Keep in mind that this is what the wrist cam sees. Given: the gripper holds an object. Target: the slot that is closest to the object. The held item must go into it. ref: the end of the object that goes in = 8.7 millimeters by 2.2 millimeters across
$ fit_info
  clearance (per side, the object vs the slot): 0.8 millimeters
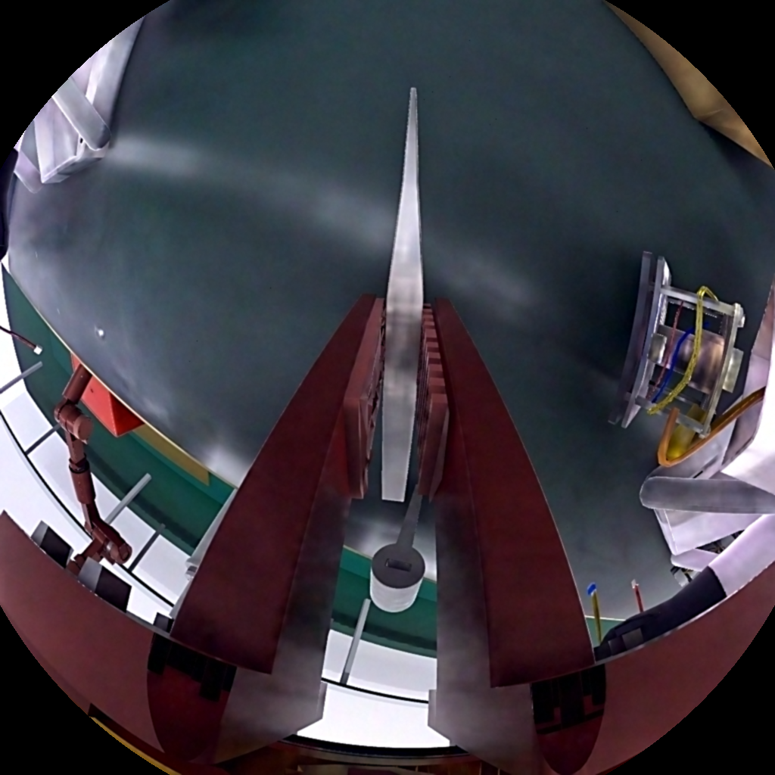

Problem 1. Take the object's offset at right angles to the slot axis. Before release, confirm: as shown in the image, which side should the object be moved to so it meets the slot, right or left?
Right
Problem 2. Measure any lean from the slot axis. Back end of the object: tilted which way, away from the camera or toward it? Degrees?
Toward the camera, 4°
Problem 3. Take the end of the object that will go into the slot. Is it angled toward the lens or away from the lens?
Away from the lens
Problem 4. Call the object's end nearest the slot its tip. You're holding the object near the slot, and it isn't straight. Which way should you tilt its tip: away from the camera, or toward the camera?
toward
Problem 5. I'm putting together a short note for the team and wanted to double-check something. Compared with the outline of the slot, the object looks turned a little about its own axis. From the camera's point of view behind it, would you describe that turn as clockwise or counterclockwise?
Counterclockwise
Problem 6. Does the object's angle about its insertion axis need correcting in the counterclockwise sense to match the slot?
No.
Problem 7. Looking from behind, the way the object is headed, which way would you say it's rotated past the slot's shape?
Counterclockwise.
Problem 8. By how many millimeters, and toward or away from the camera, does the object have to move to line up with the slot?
11 mm toward the camera.
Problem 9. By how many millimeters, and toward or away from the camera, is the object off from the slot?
11 mm away from the camera.
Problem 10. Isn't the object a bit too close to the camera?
No
